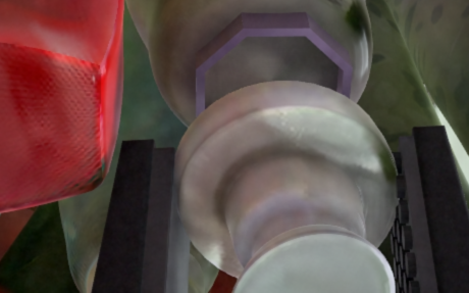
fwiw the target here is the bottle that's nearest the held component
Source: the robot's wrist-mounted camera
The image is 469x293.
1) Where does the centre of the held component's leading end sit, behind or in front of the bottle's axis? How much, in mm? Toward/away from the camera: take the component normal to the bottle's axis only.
1.6 mm behind
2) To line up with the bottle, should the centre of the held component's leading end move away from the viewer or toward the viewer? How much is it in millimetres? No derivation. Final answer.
1.6 mm toward
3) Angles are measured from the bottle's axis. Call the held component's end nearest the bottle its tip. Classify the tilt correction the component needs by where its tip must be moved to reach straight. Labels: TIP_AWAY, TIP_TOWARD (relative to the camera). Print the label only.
TIP_TOWARD
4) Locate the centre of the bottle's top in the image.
(274, 96)
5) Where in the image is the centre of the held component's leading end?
(281, 171)
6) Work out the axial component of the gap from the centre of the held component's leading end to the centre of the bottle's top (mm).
17.0
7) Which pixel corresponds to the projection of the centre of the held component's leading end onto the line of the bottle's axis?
(283, 161)
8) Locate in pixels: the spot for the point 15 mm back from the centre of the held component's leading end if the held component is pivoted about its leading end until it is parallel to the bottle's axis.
(290, 242)
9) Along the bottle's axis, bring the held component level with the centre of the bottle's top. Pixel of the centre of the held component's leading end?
(272, 105)
